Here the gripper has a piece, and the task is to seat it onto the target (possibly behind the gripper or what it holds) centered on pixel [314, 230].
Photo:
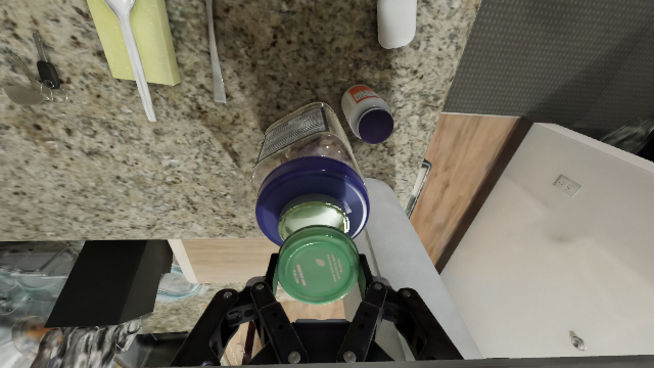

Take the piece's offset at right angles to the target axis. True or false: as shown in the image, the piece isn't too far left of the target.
True
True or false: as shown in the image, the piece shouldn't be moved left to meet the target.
False
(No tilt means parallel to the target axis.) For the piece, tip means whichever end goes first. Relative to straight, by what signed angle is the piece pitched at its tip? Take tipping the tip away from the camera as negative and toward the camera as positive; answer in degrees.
-19°
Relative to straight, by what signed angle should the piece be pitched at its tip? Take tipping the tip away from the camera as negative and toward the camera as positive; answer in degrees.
+19°
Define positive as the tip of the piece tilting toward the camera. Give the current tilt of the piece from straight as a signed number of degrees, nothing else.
-19
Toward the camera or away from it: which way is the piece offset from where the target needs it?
Away
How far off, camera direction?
12 mm too far from the camera.
